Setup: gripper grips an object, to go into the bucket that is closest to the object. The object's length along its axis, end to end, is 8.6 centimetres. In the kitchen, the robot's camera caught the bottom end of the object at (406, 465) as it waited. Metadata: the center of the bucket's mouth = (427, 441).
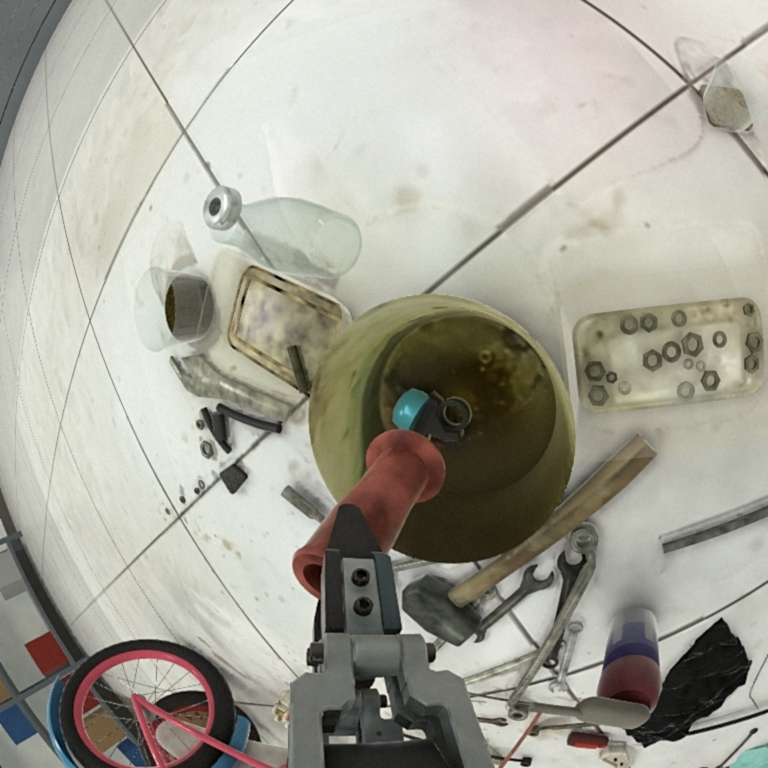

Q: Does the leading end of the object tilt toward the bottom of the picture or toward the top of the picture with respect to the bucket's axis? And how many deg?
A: up, 8°
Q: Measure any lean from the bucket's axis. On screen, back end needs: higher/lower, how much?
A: Higher, 8°
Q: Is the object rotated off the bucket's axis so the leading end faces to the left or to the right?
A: left
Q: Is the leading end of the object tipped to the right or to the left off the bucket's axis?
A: left
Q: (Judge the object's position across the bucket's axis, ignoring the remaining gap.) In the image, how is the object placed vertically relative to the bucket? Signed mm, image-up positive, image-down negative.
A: -6 mm
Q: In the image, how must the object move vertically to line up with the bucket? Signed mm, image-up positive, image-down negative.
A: +6 mm
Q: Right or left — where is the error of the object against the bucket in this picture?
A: Left
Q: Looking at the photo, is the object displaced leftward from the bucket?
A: Yes
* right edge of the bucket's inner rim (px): (572, 459)
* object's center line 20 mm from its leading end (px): (392, 486)
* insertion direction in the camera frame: [0.43, -0.17, 0.89]
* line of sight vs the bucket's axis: 27°
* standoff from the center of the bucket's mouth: 24 mm
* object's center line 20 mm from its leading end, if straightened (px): (390, 480)
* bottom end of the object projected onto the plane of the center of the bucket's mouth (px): (421, 451)
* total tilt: 9°
